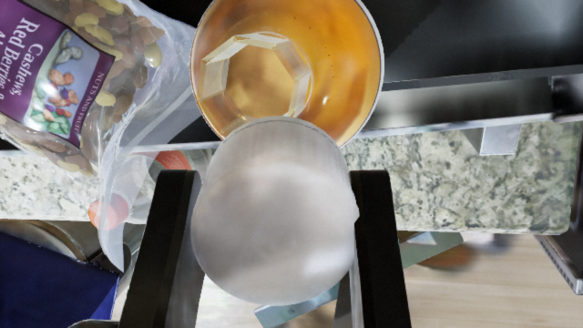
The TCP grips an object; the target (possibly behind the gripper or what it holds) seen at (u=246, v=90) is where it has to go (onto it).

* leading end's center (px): (277, 182)
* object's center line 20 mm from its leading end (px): (273, 227)
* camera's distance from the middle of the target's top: 12.2 cm
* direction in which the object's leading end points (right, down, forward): [0.02, -0.37, 0.93]
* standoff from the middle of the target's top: 13 mm
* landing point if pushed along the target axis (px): (288, 166)
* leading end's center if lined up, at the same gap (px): (231, 98)
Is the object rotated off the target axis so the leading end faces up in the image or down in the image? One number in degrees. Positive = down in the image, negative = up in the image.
-6
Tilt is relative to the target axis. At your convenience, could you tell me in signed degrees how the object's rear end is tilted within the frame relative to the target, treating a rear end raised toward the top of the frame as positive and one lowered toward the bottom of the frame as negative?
-6°
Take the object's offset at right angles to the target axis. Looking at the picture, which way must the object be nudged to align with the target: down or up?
Up
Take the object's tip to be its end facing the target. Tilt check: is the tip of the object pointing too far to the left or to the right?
left
